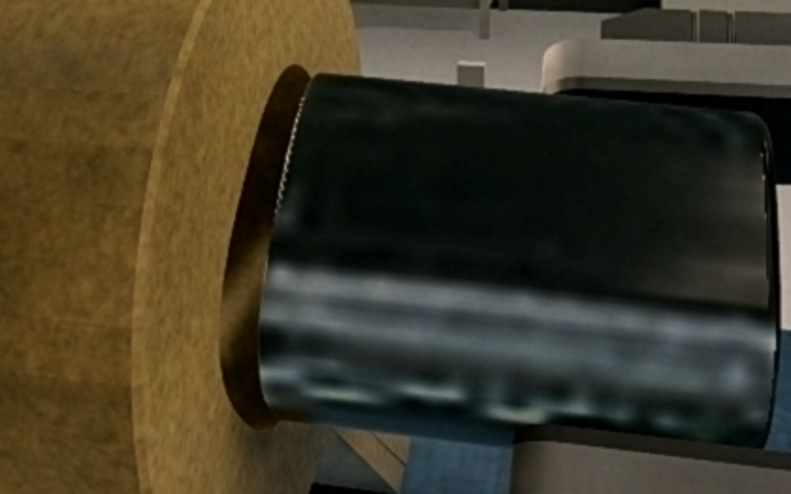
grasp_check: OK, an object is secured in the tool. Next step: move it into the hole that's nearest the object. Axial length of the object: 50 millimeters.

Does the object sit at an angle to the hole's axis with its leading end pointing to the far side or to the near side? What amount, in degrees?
Near side, 5°

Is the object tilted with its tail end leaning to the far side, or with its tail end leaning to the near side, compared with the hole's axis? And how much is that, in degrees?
Far side, 5°

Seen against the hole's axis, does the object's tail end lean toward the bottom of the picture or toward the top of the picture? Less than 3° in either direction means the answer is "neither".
neither

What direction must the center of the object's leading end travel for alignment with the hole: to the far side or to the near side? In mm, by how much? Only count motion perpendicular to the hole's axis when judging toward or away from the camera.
0 mm

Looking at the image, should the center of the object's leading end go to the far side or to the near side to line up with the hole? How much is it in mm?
0 mm
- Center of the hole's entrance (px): [284, 244]
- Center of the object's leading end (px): [301, 242]
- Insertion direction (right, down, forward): [-0.97, -0.04, 0.23]
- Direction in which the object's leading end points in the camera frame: [-0.99, -0.08, 0.14]
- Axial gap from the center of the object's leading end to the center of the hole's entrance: 2 mm
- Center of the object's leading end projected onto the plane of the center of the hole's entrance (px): [286, 241]
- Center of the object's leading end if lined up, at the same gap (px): [300, 245]
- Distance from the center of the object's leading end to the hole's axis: 1 mm
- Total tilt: 6°
